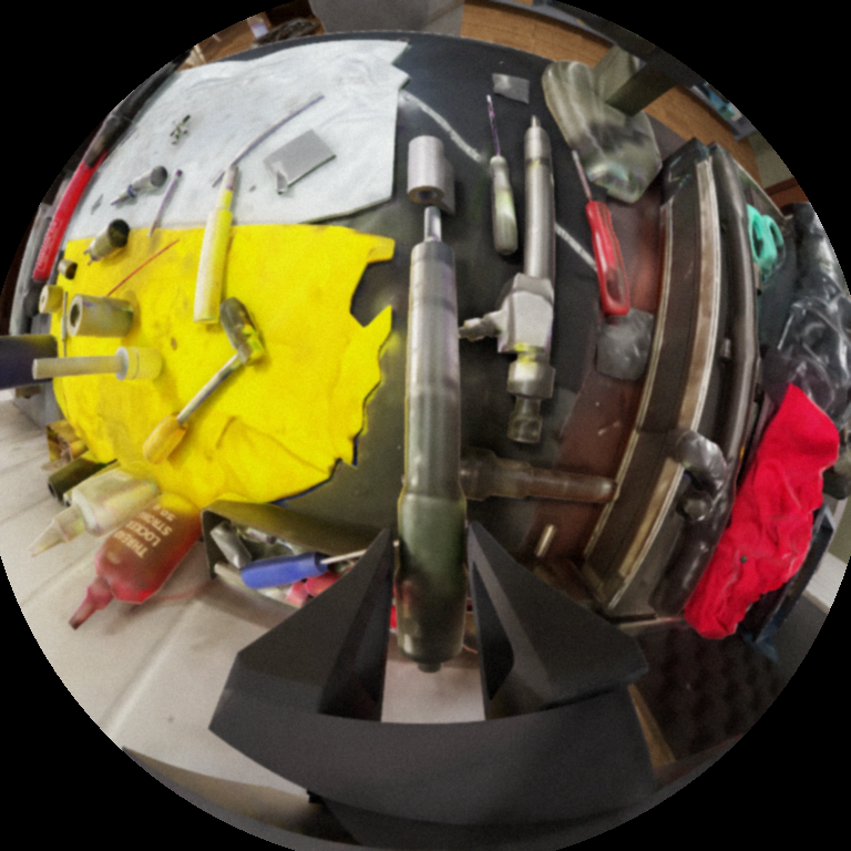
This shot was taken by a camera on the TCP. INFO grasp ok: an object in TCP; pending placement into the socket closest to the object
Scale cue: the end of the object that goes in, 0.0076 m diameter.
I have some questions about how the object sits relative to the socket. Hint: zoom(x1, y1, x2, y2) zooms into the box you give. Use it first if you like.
zoom(380, 140, 500, 260)
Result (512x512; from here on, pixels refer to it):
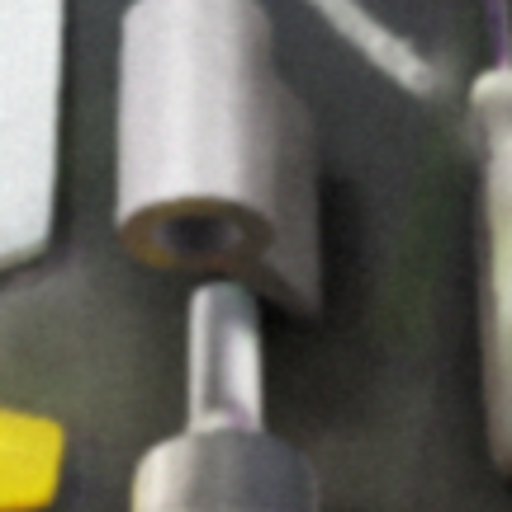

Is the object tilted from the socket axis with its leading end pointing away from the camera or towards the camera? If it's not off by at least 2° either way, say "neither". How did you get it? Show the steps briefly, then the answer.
If it were straight, the object would be seen about 61° from end-on
It's seen about 45° from end-on
Its rear end leans 61 - 45 = 16° towards the camera, so its leading end points away from the camera
Answer: Away

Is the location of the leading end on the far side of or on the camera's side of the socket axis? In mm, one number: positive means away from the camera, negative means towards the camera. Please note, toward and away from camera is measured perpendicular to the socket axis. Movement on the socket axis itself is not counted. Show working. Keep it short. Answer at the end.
Leading end at [224, 299], socket at [196, 235]
Gap along the axis ≈ 13.8 mm
Pushed straight in, it lands at [223, 206]
Its miss has a component of 29.0 px towards the camera
Scale that way ≈ 4.06 px/mm
Offset = 29.0 / 4.06 = 7.1 mm
Answer: -7.1

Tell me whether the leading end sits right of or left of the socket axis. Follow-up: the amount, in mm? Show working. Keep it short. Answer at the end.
Leading end at [224, 299], socket at [196, 235]
Gap along the axis ≈ 13.8 mm
Pushed straight in, it lands at [223, 206]
Its miss has a component of 27.3 px right
Scale that way ≈ 8.38 px/mm
Offset = 27.3 / 8.38 = 3.3 mm
Answer: 3.3 mm right

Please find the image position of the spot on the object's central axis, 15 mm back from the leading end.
[225, 390]

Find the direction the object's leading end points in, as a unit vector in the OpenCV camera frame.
[0.00, -1.00, 0.08]

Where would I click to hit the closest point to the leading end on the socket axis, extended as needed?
[196, 326]

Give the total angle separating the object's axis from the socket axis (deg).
16
